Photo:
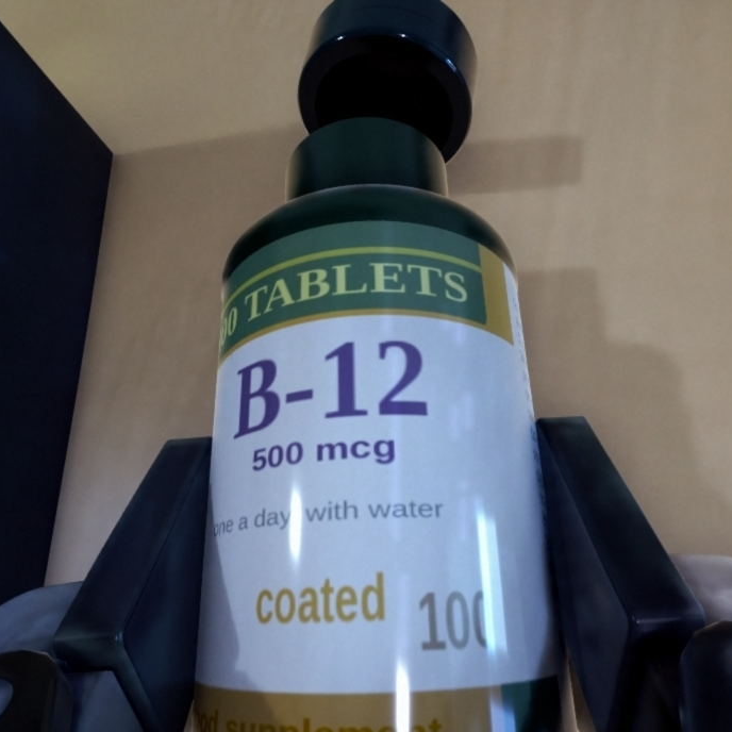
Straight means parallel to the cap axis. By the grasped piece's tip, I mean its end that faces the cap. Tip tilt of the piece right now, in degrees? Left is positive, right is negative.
+10°
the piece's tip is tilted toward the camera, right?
no
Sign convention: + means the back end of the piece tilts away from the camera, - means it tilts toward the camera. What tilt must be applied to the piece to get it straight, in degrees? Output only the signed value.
+2
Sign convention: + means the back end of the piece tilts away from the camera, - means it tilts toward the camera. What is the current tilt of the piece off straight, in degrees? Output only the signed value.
-2
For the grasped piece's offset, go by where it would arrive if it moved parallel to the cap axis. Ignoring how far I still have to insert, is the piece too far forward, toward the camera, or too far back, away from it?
It's too far forward.
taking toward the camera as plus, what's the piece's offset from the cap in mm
+8.7 mm
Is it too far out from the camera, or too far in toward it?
Too far in toward the camera, 8.7 mm.
